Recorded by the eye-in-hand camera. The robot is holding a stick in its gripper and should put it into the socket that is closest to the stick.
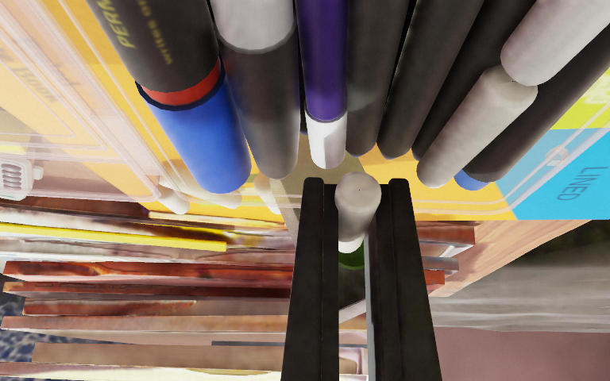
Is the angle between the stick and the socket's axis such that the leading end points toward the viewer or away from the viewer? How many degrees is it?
0°
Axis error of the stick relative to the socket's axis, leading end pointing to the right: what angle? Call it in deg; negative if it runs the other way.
0
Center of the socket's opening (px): (353, 241)
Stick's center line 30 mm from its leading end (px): (356, 201)
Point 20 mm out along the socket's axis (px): (361, 218)
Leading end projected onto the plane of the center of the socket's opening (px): (345, 239)
